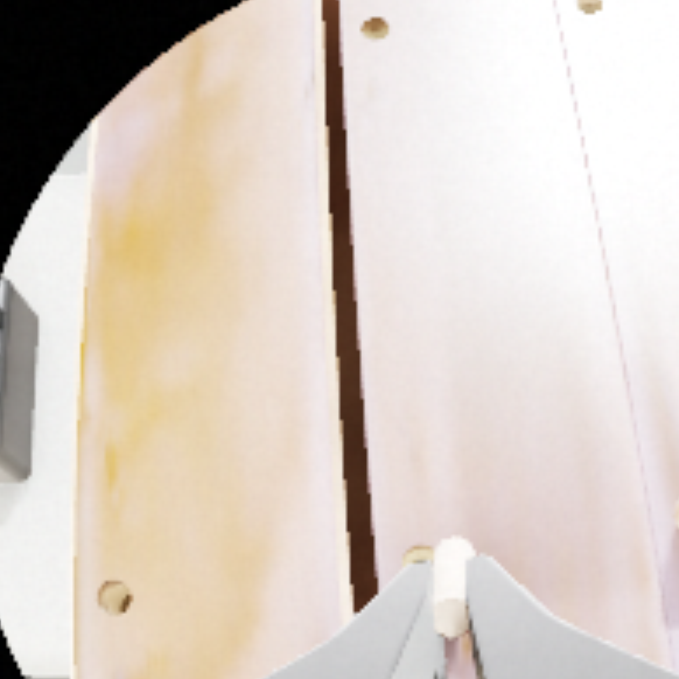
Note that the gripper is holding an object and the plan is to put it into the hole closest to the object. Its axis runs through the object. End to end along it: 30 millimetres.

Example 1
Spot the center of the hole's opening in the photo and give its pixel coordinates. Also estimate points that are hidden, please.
(421, 562)
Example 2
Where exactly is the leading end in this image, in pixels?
(454, 555)
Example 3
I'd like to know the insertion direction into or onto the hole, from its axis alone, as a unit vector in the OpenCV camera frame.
[0.00, 0.53, 0.85]
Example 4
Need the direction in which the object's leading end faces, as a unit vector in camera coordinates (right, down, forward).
[0.02, 0.14, 0.99]
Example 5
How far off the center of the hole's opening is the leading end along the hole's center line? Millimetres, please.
Hard to tell from nearly end-on: roughly 0 to 9 mm. A side view would help.
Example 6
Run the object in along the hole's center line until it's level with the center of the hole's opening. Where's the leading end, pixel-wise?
(454, 560)
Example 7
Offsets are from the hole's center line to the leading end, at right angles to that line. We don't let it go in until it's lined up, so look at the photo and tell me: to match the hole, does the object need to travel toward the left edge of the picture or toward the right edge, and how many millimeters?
Toward the left edge, 4.7 mm
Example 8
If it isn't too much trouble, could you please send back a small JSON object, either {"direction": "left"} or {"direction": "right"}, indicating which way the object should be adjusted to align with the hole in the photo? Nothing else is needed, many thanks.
{"direction": "left"}
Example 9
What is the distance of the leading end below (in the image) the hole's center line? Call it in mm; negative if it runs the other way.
-0.3
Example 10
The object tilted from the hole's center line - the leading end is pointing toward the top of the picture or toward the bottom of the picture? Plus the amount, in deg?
Up, 24°
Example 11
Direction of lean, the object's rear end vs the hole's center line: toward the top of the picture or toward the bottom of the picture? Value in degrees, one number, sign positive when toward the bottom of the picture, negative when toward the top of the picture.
24
